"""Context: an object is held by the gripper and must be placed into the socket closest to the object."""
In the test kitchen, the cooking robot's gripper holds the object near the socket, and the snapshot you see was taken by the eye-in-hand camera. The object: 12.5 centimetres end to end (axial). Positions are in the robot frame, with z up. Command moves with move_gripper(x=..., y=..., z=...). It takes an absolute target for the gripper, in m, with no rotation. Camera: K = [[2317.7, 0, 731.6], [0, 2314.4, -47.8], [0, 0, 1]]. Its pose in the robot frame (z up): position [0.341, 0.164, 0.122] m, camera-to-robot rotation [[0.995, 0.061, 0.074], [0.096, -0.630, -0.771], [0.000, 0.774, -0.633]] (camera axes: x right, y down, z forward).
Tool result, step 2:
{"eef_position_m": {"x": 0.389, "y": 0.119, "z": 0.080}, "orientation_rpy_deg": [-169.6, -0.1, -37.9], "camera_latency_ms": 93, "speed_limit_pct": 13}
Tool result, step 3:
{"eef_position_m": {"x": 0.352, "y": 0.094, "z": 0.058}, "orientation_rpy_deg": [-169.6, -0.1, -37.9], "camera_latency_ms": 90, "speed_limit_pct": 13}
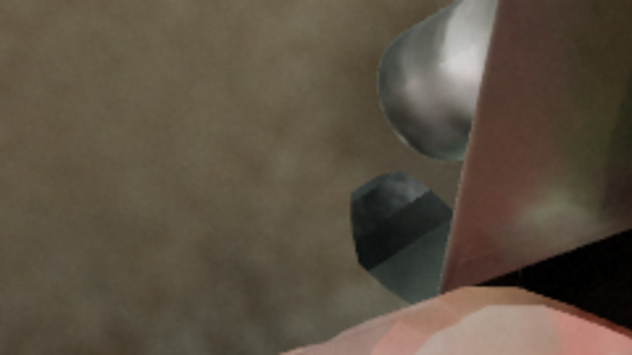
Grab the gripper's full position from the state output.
{"x": 0.352, "y": 0.094, "z": 0.058}

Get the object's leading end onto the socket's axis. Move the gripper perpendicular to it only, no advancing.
move_gripper(x=0.358, y=0.090, z=0.058)
